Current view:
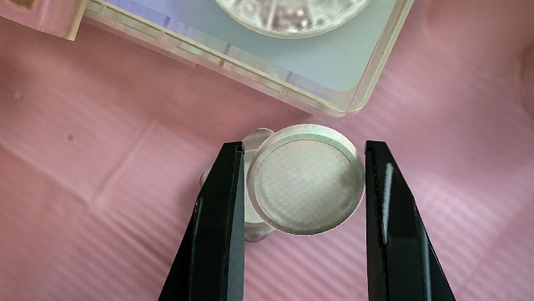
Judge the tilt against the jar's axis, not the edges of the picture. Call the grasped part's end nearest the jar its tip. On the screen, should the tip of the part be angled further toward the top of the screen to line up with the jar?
No
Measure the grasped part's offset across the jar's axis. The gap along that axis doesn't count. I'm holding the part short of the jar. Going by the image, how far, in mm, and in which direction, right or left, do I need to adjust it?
16.0 mm, left
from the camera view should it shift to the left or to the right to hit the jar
to the left
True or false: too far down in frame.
False
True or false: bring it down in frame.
True
